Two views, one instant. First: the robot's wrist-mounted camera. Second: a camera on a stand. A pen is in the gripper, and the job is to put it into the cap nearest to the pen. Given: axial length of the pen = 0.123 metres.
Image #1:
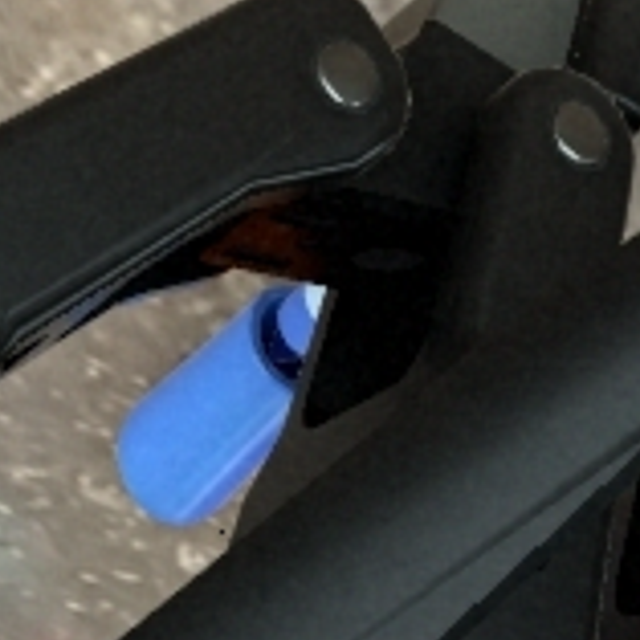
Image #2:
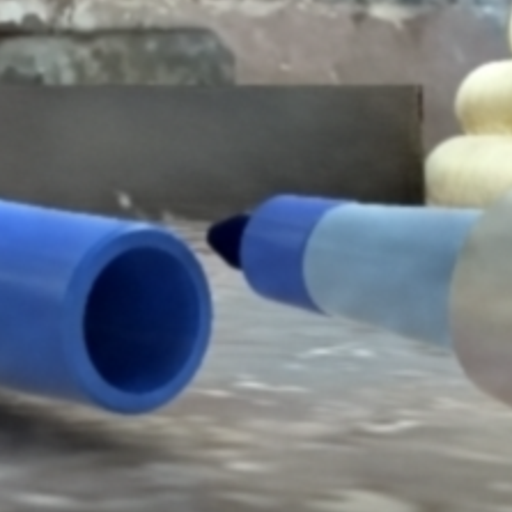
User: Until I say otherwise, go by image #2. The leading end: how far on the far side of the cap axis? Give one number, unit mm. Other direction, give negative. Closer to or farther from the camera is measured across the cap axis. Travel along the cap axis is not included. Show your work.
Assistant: Image #2: leading end at [213, 236], cap at [142, 320]
Image #1: leading end at [274, 356], cap at [298, 338]
Let g be the gap along the axis, d the offset away from image #2's camera, and s the offset downward in image #2
s ≈ -7.1 mm
In image #2 it looks 4.1 mm out along the axis: 0.65 g + 0.76 d + 0.04 s = 4.1
In image #1 it looks -3.5 mm out along the axis: 0.65 g - 0.23 d + 0.73 s = -3.5
Solving: g = 3.6 mm, d = 2.7 mm
=> 2.7
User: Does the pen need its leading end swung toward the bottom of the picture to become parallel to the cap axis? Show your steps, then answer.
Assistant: Leading end at [213, 236]
20 mm back along its center line: [428, 275]
If it were straight, that would be at [436, 257]
The difference has a component of 18.7 px toward the bottom of the picture
At about 15.79 px/mm, that's 18.7 / 15.79 = 1.2 mm
Its rear end leans asin(1.2 / 20) = 3° that way, so its leading end points toward the top of the picture
=> yes
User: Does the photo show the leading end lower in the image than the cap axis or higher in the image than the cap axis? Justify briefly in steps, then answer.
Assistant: Leading end at [213, 236], cap at [142, 320]
Gap along the axis ≈ 3.5 mm
Pushed straight in, it lands at [181, 232]
Its miss has a component of 92.0 px toward the top of the picture
Scale that way ≈ 12.98 px/mm
Offset = 92.0 / 12.98 = 7.1 mm
=> higher
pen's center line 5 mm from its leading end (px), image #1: [295, 335]
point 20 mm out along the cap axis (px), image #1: [378, 261]
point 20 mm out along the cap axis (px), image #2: [347, 357]
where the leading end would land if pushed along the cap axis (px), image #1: [260, 369]
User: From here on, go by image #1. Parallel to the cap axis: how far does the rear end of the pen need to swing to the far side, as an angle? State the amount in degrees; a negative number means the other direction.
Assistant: -4
